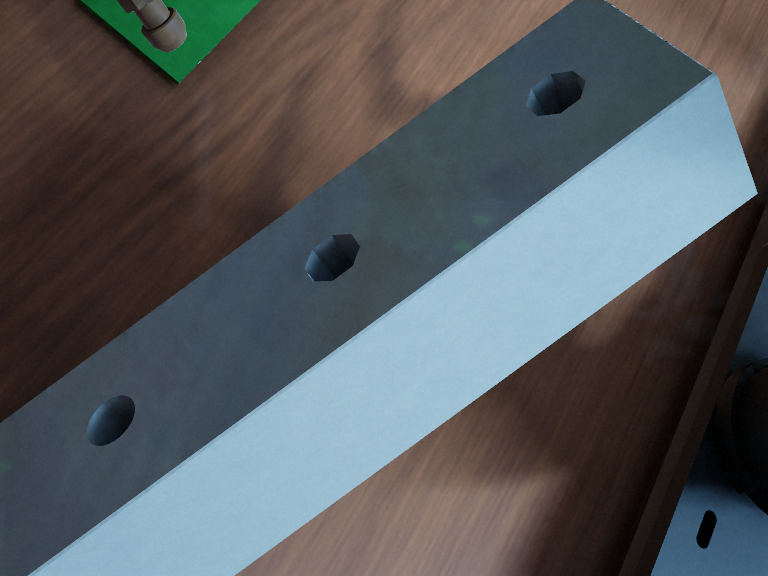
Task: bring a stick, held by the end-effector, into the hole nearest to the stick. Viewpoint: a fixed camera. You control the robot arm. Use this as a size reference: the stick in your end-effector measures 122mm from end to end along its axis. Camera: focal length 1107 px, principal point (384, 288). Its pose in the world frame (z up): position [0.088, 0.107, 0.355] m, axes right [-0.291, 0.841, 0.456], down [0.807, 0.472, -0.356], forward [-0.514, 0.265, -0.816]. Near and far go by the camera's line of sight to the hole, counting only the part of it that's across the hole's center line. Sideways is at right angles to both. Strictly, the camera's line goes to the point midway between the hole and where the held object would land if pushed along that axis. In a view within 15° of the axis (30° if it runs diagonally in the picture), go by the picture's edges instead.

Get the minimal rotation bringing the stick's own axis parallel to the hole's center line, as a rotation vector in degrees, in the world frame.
[-1, 2, 3]
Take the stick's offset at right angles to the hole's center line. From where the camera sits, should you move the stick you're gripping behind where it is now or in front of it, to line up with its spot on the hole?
In front
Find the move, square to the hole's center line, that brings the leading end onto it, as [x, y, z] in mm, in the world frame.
[2.9, 0.2, 0.3]
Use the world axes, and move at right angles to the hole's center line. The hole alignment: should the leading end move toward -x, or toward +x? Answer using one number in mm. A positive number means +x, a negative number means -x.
2.9
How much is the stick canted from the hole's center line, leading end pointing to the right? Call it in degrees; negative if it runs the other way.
-2
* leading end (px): (175, 43)
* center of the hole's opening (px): (331, 257)
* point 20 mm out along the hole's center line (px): (289, 203)
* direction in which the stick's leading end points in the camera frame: [0.44, 0.63, 0.63]
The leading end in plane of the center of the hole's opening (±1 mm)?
no
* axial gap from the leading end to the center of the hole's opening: 66.1 mm
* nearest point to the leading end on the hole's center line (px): (170, 53)
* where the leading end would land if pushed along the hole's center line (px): (334, 247)
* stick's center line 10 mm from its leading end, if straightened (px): (145, 5)
